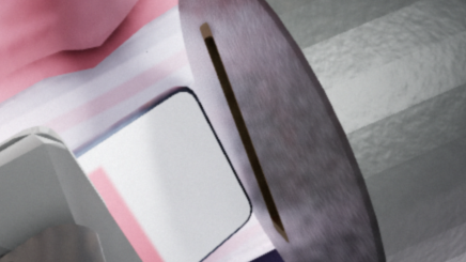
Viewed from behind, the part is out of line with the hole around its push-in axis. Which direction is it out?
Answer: Clockwise
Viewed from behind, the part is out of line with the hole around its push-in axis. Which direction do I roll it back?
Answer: Counterclockwise
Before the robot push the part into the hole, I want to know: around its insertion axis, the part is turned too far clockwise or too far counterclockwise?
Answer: Too far clockwise
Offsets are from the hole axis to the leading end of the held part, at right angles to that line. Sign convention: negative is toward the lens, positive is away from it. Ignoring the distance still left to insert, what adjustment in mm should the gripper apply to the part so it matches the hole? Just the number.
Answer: -27.8
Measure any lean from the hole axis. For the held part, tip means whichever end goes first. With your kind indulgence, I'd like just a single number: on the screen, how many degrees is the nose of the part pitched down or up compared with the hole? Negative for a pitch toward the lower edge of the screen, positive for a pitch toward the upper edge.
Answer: +13°
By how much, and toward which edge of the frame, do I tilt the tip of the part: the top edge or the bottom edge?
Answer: 13° toward the bottom edge
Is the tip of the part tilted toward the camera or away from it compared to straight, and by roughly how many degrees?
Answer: Away from the camera, 12°
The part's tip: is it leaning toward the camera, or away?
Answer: away
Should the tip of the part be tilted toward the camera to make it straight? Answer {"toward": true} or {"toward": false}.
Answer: {"toward": true}
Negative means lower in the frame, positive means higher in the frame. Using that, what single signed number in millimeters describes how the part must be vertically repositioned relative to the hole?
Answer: +1.5 mm
